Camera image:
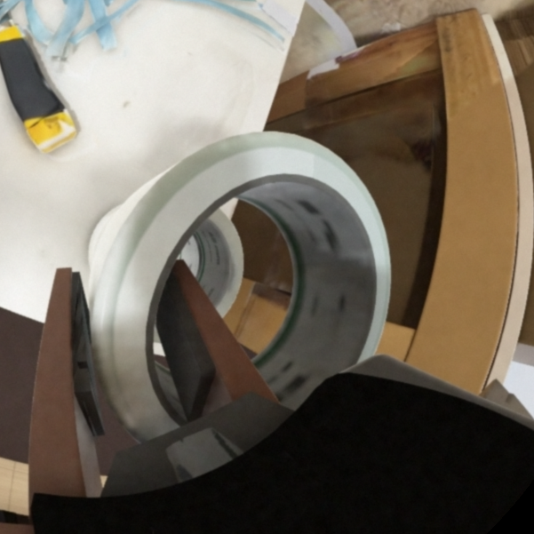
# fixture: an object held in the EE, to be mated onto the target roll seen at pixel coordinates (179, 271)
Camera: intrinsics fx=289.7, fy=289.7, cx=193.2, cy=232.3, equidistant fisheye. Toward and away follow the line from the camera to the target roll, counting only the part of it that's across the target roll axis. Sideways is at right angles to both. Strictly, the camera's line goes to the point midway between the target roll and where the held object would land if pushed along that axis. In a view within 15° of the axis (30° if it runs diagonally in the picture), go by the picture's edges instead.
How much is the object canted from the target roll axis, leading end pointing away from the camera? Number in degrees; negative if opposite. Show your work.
If it were straight, the object would be seen about 34° from end-on
It's seen about 29° from end-on
Its tail end leans 34 - 29 = 5° towards the camera, so its leading end points away from the camera
Answer: +5
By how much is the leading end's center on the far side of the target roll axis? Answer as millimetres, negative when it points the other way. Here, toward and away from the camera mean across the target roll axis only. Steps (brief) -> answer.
Leading end at [220, 291], target roll at [179, 271]
Gap along the axis ≈ 79.3 mm
Pushed straight on, it lands at [158, 261]
Its miss has a component of 22.9 px towards the camera
Scale that way ≈ 1.38 px/mm
Offset = 22.9 / 1.38 = 16.6 mm
Answer: -16.6
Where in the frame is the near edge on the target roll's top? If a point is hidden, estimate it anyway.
[108, 236]
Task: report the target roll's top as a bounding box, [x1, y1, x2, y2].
[99, 192, 244, 344]
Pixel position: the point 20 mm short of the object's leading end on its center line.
[245, 303]
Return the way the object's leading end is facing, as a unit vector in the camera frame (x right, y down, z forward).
[-0.36, -0.03, 0.93]
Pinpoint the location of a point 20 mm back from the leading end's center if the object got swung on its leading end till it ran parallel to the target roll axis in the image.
[249, 304]
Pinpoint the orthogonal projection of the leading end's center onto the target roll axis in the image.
[248, 304]
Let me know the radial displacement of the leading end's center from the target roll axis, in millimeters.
16.6
